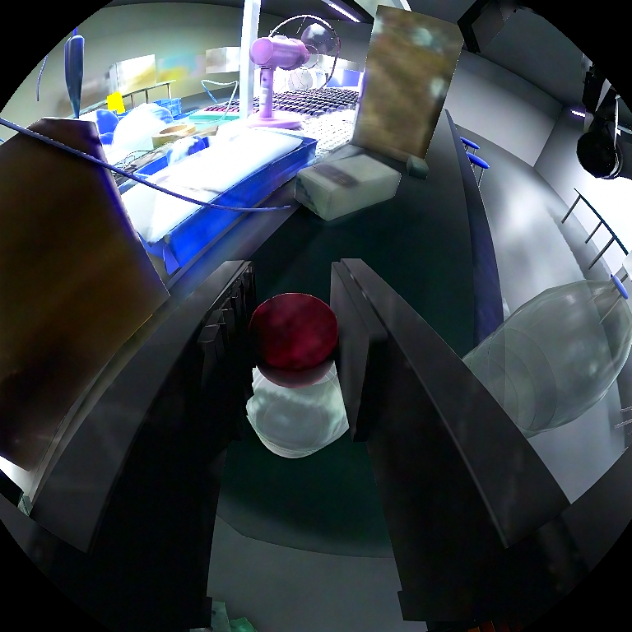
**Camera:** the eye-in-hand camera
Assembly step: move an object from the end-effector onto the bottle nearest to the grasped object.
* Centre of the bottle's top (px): (310, 354)
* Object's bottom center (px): (294, 351)
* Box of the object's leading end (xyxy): [254, 317, 334, 389]
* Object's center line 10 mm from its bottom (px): (293, 334)
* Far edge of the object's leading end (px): (300, 317)
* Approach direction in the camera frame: [-0.12, 0.56, 0.82]
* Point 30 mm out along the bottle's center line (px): (323, 300)
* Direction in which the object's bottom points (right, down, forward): [-0.05, 0.57, 0.82]
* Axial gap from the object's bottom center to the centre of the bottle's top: 7 mm
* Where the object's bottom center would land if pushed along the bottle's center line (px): (293, 360)
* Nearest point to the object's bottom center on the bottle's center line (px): (312, 344)

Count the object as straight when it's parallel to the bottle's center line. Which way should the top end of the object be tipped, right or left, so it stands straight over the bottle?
It should be tipped right.

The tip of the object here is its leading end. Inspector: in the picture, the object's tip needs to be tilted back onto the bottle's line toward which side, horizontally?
Left

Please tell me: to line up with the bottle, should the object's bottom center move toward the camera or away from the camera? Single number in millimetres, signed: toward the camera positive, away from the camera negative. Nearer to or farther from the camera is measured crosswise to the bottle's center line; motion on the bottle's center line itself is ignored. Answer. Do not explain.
-3

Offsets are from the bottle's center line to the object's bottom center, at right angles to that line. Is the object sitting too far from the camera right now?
No
